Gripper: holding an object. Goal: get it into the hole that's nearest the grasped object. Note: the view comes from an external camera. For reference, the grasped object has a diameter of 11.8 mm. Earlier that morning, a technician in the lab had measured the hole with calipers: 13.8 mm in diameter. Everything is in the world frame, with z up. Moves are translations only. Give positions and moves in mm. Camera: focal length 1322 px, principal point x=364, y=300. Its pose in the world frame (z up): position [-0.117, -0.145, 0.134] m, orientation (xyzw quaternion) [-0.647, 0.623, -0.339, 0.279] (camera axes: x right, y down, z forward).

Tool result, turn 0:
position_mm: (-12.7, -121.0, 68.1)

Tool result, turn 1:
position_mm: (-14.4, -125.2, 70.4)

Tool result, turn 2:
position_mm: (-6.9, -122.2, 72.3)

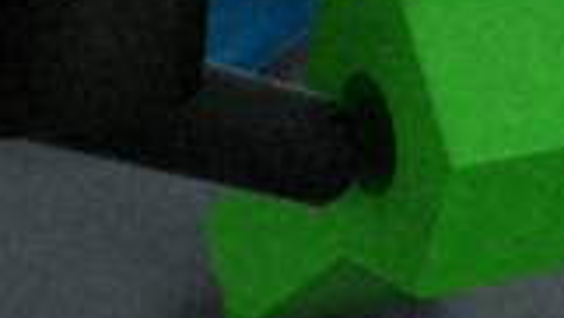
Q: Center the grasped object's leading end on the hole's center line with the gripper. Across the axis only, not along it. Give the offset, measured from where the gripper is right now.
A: (-0.1, -0.1, 2.2)
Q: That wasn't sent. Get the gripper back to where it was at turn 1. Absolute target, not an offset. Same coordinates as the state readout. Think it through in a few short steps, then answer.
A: Now at (-6.9, -122.2, 72.3)
Move by (-7.5, -3.0, -1.9)
x: -6.9 - 7.5 = -14.4
y: -122.2 - 3.0 = -125.2
z: 72.3 - 1.9 = 70.4
=> (-14.4, -125.2, 70.4)
